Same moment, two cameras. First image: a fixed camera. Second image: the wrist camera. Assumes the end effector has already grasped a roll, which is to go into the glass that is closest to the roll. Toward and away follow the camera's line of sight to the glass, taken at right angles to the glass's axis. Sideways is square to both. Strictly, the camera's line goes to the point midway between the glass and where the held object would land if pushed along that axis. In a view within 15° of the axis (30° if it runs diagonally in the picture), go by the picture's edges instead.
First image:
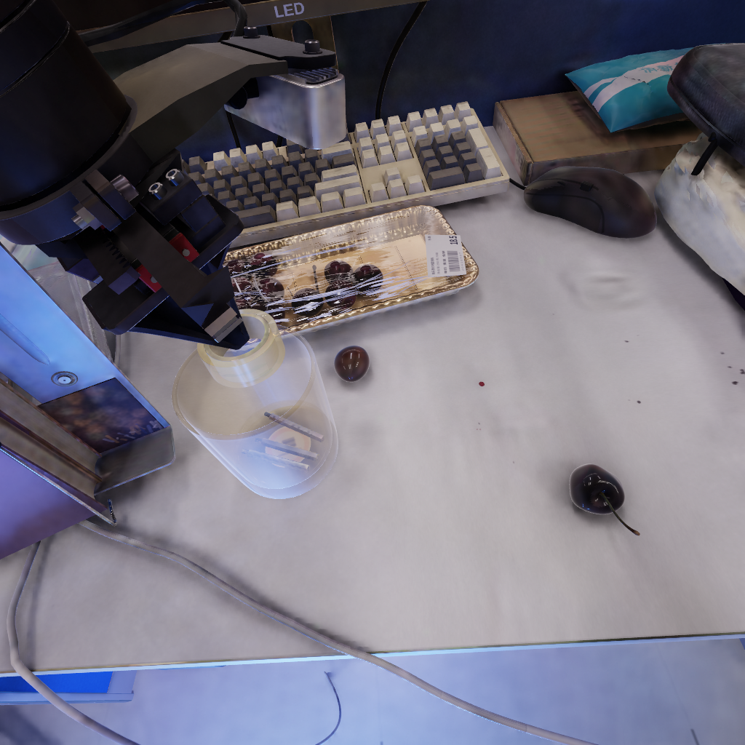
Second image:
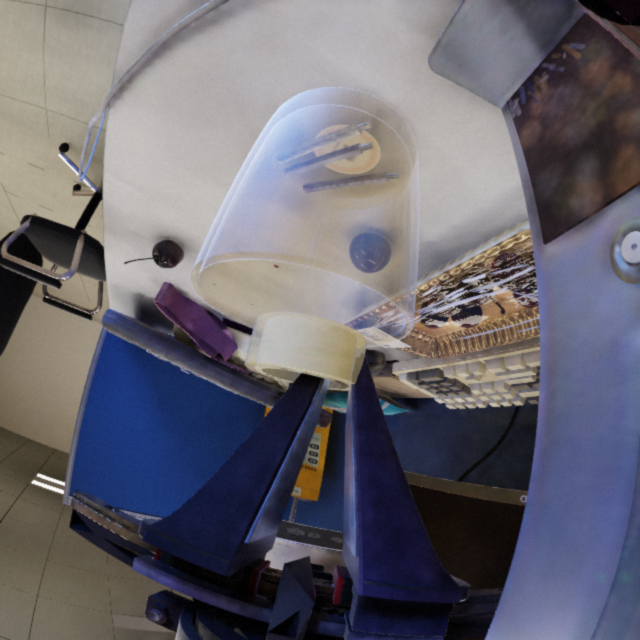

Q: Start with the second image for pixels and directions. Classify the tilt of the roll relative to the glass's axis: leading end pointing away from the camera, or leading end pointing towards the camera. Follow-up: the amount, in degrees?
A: towards, 1°

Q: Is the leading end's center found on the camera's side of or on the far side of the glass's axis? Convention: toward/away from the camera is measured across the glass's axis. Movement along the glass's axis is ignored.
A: far side

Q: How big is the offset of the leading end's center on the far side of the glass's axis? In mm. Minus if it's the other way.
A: 6

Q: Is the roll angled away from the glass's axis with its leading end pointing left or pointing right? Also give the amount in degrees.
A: left, 1°

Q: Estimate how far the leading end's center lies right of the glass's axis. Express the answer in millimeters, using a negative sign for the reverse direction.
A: 6

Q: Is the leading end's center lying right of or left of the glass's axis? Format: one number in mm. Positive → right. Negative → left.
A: 6
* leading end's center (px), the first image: (247, 357)
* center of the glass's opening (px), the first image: (244, 374)
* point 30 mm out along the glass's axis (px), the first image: (222, 336)
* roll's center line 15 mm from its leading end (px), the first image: (238, 338)
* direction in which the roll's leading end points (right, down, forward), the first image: [0.09, 0.63, 0.77]
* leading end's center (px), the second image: (310, 332)
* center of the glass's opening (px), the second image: (299, 312)
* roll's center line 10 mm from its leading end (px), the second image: (305, 359)
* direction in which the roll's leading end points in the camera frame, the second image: [0.19, -0.93, 0.30]
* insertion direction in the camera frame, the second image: [0.20, -0.92, 0.32]
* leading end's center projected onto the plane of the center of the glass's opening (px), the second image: (313, 321)
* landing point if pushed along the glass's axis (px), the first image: (250, 363)
